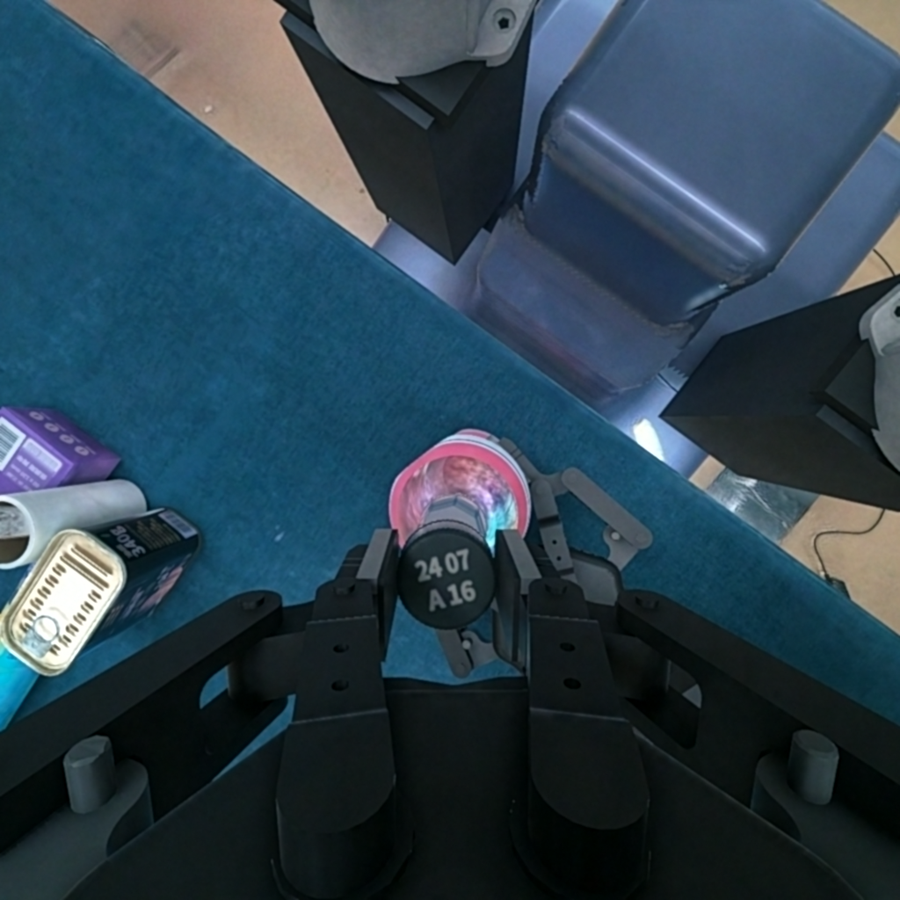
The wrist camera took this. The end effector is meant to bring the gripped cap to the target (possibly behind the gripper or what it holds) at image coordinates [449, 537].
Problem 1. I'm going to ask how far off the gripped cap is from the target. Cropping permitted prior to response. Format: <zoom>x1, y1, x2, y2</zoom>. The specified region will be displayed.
<zoom>350, 460, 520, 630</zoom>
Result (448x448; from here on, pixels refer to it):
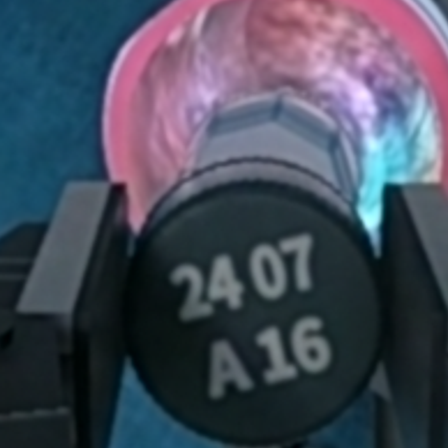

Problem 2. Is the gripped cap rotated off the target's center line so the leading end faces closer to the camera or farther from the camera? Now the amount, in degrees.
5.6° farther

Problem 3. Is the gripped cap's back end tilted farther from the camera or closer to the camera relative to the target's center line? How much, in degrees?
5.6° closer

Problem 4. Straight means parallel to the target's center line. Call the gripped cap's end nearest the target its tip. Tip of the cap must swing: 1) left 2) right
2

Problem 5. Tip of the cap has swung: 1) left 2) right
1

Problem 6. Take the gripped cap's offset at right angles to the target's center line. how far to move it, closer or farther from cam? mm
closer, 5.3 mm

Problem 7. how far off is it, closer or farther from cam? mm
farther, 5.3 mm
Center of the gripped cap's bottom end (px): (253, 278)
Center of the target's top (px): (262, 204)
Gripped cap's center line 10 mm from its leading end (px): (254, 298)
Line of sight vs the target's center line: 14.6°
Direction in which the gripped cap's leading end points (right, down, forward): [-0.02, 0.01, 1.00]

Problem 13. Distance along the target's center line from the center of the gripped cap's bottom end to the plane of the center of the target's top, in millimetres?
Hard to tell when looking along the axis: about 6 to 24 mm. A look from the side would help.
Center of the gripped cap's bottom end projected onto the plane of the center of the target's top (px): (262, 244)
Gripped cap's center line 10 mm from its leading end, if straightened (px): (246, 304)
